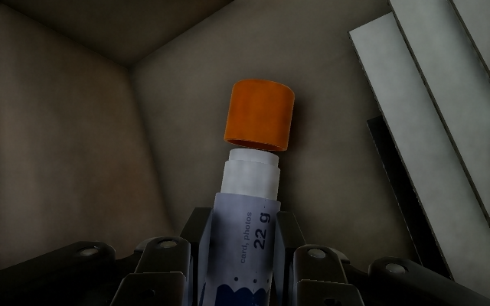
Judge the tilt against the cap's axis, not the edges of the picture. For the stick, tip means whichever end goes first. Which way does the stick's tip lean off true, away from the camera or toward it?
Away
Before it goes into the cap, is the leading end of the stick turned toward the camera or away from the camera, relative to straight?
away
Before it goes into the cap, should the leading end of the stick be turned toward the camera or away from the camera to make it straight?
toward
